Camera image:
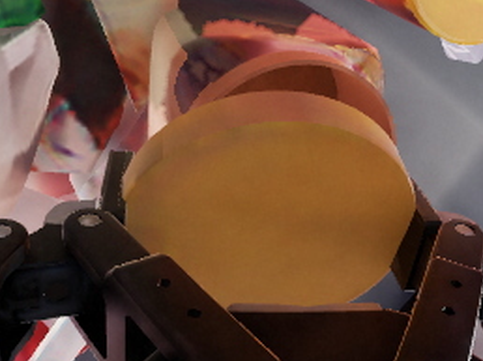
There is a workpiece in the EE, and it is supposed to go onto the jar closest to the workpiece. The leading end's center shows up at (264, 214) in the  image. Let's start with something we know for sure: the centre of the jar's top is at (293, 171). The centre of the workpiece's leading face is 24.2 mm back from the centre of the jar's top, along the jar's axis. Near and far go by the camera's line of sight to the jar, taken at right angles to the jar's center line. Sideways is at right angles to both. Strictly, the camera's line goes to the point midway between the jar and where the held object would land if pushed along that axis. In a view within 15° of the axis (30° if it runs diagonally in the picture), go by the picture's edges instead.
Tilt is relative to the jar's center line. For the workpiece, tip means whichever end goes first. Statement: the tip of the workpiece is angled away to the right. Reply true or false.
true
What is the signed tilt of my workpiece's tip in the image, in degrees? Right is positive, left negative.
14°
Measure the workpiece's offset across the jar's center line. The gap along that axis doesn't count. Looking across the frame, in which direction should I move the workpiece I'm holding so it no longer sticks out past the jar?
To the right.
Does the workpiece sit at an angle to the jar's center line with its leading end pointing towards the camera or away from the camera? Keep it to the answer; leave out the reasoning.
Towards
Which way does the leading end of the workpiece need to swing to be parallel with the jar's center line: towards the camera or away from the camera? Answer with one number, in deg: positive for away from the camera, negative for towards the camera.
6
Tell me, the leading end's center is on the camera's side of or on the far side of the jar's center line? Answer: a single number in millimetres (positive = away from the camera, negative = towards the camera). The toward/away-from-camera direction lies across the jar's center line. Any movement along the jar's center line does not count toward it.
-10.2
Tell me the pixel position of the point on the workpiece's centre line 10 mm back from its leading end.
(268, 241)
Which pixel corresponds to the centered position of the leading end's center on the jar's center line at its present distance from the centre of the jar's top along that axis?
(320, 213)
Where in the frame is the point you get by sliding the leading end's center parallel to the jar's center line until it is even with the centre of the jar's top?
(242, 170)
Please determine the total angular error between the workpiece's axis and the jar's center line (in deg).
15°
